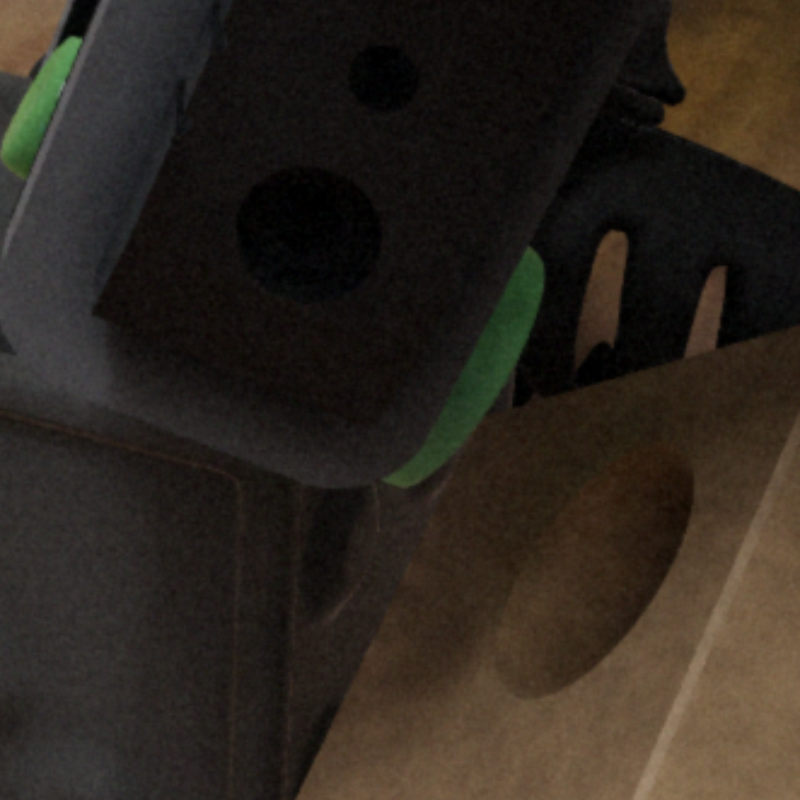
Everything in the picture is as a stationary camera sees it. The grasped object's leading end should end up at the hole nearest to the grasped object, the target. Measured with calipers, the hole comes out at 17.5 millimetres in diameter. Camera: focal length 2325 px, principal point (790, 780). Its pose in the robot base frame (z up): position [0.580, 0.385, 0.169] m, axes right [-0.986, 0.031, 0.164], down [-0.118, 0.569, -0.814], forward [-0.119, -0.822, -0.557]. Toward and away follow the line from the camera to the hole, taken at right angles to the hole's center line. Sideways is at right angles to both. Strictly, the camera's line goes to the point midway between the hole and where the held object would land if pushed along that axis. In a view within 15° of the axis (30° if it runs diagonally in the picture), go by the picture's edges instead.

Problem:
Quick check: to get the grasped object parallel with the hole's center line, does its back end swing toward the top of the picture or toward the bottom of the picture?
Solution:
Up
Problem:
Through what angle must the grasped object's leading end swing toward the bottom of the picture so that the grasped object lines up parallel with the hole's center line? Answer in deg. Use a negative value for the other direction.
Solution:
3.5
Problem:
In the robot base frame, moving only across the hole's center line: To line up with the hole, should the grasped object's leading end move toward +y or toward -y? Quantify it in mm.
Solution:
+y, 5 mm
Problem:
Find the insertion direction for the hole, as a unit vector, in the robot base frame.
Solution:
[-0.81, -0.15, -0.56]
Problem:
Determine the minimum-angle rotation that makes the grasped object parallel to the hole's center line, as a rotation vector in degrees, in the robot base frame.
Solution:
[0, -4, 1]
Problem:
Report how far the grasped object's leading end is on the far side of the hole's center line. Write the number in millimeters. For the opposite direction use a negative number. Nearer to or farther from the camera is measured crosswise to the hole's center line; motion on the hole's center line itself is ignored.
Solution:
4
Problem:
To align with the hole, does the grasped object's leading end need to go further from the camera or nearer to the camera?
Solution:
Nearer
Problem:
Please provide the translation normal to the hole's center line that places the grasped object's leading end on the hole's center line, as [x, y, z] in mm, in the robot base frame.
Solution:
[1.2, 5.3, -3.1]
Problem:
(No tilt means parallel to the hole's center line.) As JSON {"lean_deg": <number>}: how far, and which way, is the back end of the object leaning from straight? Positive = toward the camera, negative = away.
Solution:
{"lean_deg": -2.9}
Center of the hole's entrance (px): (591, 569)
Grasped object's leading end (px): (465, 369)
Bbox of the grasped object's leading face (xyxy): [387, 251, 546, 489]
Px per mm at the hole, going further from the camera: 7.3
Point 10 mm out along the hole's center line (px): (458, 477)
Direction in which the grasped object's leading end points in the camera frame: [0.76, 0.44, 0.48]
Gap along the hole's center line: 12 mm
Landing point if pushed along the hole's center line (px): (621, 483)
